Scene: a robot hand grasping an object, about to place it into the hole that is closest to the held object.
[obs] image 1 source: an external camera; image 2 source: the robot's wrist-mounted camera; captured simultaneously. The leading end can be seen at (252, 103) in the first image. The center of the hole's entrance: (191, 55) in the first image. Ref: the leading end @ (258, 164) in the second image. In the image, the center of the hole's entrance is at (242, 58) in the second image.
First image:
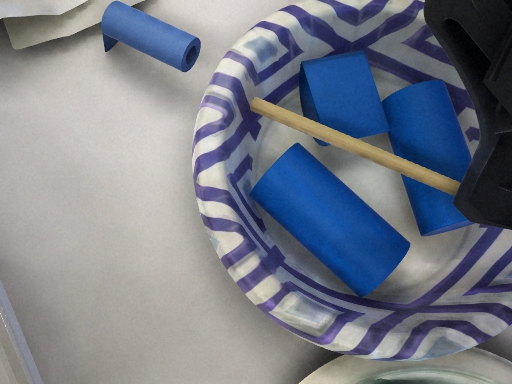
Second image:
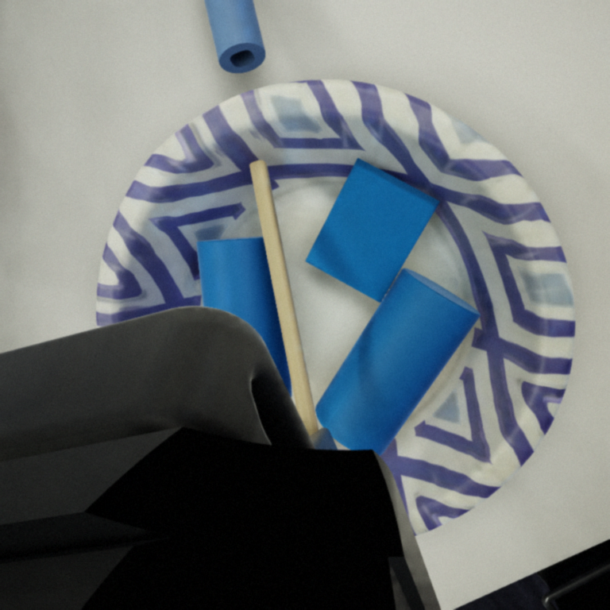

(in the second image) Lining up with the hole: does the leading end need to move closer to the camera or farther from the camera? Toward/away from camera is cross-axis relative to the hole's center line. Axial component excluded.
closer
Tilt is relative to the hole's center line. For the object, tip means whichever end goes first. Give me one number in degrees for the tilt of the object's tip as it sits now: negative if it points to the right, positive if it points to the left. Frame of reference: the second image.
-2°
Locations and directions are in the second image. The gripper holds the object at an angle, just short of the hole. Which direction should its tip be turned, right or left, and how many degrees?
Left, 2 degrees
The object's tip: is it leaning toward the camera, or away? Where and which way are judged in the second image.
away
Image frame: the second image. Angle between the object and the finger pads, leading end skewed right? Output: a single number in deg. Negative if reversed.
0
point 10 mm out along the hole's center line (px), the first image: (212, 65)
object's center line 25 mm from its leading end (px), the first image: (308, 126)
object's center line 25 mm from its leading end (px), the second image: (272, 236)
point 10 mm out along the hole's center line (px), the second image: (249, 89)
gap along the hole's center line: 31.1 mm
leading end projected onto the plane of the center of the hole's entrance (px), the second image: (236, 73)
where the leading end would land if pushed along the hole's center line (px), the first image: (187, 71)
